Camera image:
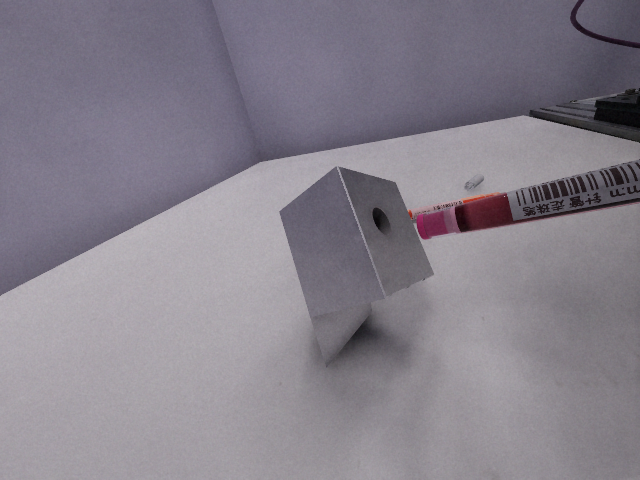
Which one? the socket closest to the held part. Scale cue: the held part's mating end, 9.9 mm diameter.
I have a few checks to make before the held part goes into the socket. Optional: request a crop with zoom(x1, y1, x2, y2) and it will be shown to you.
zoom(320, 90, 550, 320)
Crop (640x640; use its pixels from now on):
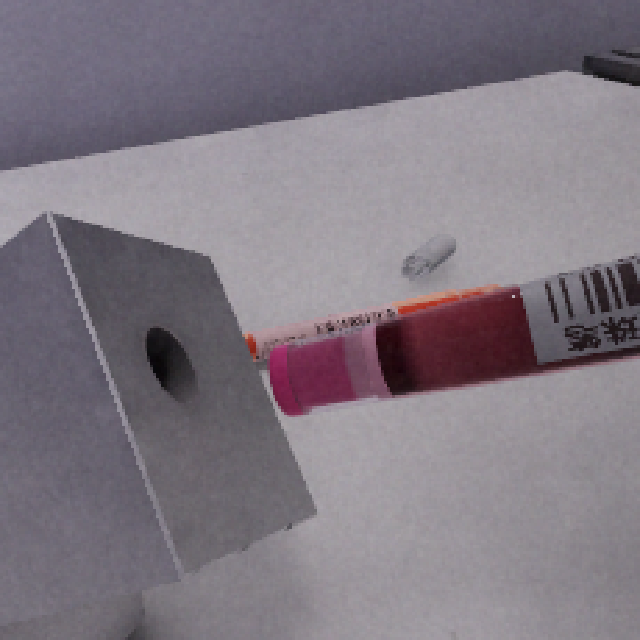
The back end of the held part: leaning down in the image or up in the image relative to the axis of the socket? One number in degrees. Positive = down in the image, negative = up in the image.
12
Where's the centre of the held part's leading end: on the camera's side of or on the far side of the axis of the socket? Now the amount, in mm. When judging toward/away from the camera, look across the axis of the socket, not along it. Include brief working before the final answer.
Leading end at (279, 382), socket at (172, 365)
Gap along the axis ≈ 11.1 mm
Pushed straight in, it lands at (208, 413)
Its miss has a component of 10.9 px away from the camera
Scale that way ≈ 3.05 px/mm
Offset = 10.9 / 3.05 = 3.6 mm
So: 3.6 mm to the far side
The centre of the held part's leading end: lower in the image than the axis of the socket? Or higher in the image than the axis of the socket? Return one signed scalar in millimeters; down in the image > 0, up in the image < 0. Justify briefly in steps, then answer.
Leading end at (279, 382), socket at (172, 365)
Gap along the axis ≈ 11.1 mm
Pushed straight in, it lands at (208, 413)
Its miss has a component of 58.8 px down in the image
Scale that way ≈ 6.96 px/mm
Offset = 58.8 / 6.96 = 8.4 mm
So: 8.4
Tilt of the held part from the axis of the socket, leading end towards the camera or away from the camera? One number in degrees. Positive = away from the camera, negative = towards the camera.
-2
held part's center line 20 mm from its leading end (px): (455, 345)
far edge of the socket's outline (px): (189, 358)
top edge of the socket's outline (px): (153, 327)
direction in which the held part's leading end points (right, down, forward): [-0.76, 0.18, 0.63]
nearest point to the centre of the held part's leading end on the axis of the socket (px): (242, 329)
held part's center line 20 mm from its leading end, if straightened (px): (442, 313)
